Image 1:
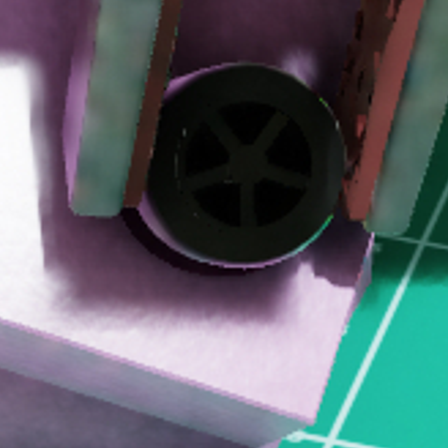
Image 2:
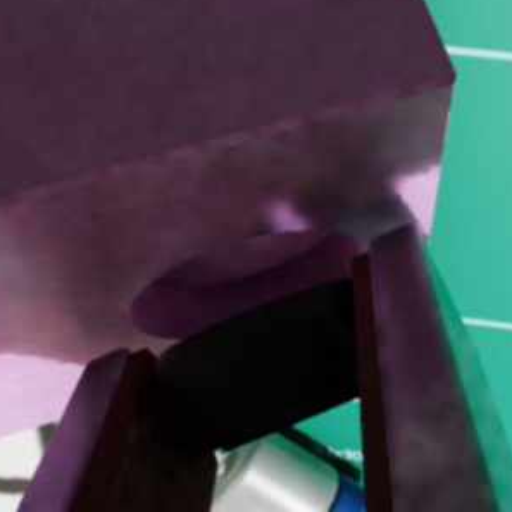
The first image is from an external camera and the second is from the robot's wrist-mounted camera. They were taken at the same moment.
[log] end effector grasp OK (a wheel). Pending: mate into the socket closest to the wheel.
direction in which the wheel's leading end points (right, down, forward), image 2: [-0.37, -0.90, 0.21]
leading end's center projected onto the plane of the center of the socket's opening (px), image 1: (222, 172)
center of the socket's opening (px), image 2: (250, 288)
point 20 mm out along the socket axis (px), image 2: (300, 467)
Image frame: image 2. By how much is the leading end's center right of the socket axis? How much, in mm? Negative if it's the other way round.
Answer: 0
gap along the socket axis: 4 mm
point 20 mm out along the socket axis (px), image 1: (256, 131)
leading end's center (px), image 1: (228, 165)
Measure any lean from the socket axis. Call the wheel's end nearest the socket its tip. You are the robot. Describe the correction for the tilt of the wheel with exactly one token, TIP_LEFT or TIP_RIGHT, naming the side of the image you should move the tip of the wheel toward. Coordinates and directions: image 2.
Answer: TIP_RIGHT
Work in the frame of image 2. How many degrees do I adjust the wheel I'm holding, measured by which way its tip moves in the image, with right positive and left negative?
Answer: 5°
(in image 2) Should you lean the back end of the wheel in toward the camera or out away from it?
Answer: toward
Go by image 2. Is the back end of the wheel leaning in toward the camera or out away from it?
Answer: away
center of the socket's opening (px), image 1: (220, 172)
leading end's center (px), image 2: (261, 318)
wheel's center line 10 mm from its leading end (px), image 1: (246, 164)
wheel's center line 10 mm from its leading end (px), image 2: (294, 407)
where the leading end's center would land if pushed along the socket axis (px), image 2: (252, 287)
